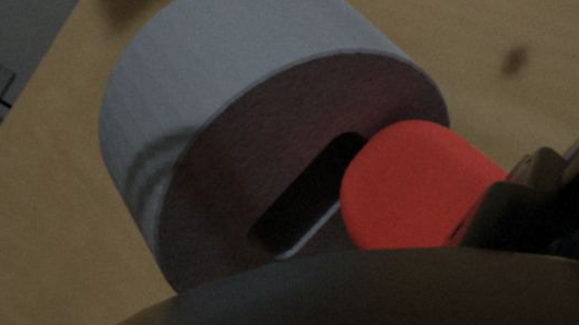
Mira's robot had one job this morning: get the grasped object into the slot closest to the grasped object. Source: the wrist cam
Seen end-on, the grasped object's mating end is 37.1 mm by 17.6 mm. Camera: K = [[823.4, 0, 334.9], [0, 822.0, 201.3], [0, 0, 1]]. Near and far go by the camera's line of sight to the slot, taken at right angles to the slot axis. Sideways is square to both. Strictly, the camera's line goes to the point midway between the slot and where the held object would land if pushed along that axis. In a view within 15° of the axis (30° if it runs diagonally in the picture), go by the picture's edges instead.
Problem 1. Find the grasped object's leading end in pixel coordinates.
[377, 157]
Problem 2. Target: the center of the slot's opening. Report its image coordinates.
[314, 197]
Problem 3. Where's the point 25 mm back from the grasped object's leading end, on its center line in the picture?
[434, 218]
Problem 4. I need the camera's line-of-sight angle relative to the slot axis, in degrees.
49°
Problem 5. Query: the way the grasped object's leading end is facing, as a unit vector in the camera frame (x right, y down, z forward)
[-0.49, -0.59, 0.64]
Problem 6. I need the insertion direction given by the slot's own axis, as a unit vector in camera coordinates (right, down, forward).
[-0.48, -0.59, 0.64]
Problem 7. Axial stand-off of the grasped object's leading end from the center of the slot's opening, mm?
0.5 mm
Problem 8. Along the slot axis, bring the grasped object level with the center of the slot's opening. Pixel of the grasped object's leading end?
[376, 156]
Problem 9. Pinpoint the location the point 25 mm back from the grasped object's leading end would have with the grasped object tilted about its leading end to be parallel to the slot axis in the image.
[433, 218]
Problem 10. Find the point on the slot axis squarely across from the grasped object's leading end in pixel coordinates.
[315, 199]
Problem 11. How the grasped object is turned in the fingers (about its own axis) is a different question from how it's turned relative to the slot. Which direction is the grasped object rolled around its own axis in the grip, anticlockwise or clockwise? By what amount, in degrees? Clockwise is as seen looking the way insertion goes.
Clockwise, 8°
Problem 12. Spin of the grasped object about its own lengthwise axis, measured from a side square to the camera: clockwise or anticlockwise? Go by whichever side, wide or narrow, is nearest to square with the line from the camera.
Anticlockwise
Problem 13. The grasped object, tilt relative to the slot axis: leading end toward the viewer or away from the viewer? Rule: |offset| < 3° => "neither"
neither
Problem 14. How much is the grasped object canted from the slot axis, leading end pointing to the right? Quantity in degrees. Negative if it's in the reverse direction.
0
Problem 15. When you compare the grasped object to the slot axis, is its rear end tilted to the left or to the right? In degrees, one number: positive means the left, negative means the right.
0
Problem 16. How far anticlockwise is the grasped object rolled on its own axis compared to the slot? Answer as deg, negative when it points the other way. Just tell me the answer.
+1
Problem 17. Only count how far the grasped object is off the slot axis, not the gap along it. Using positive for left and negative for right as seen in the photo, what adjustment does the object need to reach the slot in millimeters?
+18.3 mm
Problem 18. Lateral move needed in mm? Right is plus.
-18.3 mm
